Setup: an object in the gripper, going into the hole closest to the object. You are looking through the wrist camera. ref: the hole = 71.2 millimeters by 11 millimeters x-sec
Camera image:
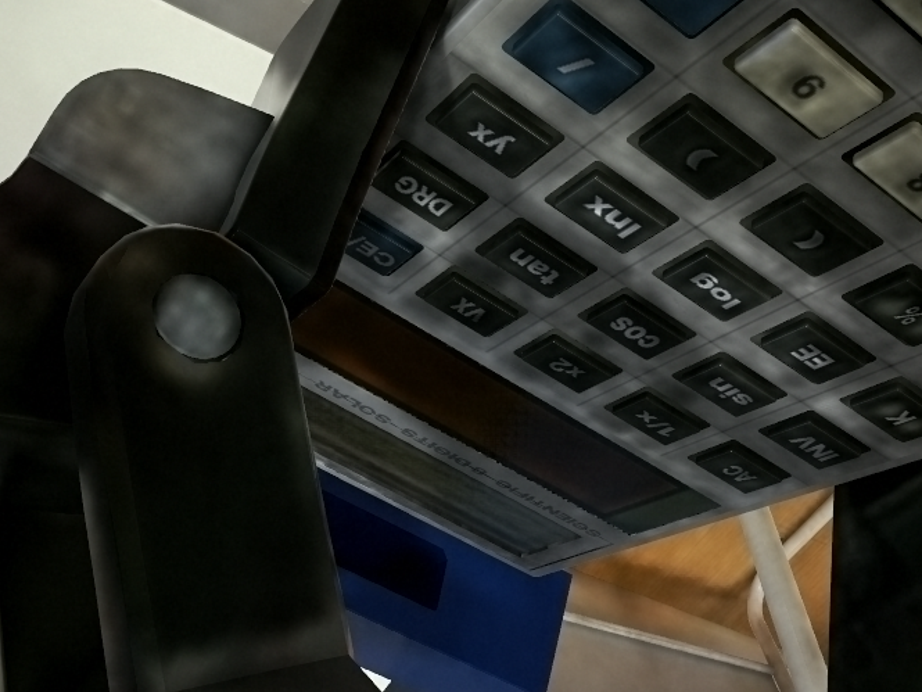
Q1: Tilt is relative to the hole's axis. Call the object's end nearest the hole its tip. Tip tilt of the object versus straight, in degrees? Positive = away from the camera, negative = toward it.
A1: -4.5°
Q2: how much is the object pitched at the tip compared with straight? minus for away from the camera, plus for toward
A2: +4.5°
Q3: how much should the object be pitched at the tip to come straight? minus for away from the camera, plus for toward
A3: -4.5°
